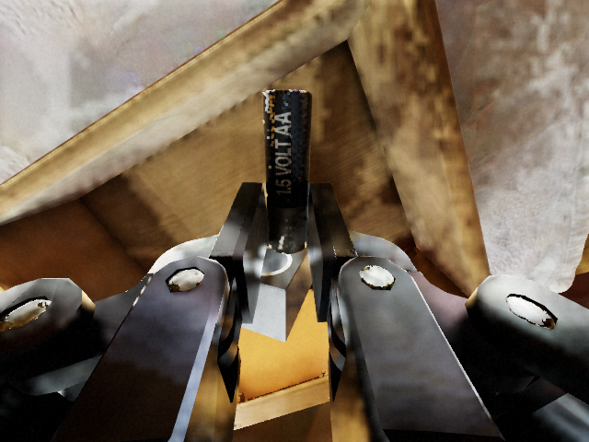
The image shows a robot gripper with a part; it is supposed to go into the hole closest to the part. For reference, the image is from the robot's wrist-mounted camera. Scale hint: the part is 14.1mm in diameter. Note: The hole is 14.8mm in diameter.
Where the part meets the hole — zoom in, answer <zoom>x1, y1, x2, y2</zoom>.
<zoom>220, 80, 440, 300</zoom>
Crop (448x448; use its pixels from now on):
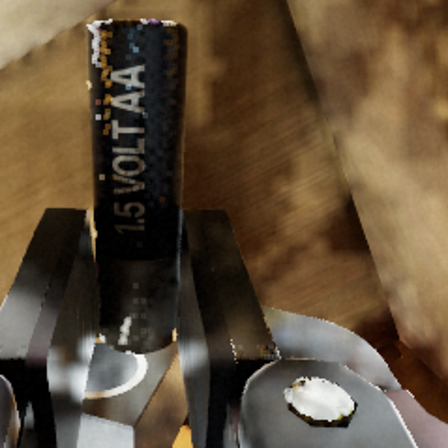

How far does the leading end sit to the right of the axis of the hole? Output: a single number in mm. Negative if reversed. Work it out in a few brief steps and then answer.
Leading end at (138, 340), hole at (96, 365)
Gap along the axis ≈ 2.4 mm
Pushed straight in, it lands at (138, 351)
Its miss has a component of 42.2 px right
Scale that way ≈ 5.57 px/mm
Offset = 42.2 / 5.57 = 7.6 mm
Answer: 7.6

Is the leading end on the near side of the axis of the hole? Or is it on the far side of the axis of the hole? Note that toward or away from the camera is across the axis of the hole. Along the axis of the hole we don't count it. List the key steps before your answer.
Leading end at (138, 340), hole at (96, 365)
Gap along the axis ≈ 2.4 mm
Pushed straight in, it lands at (138, 351)
Its miss has a component of 12.6 px to the far side
Scale that way ≈ 3.18 px/mm
Offset = 12.6 / 3.18 = 4.0 mm
Answer: far side

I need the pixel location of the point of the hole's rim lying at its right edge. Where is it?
(138, 363)

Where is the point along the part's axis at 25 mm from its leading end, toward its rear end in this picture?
(137, 206)

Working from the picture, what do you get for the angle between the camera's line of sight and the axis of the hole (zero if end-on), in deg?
55

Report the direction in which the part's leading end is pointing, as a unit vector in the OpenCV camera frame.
[-0.01, 0.91, 0.42]

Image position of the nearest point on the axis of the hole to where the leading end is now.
(95, 353)
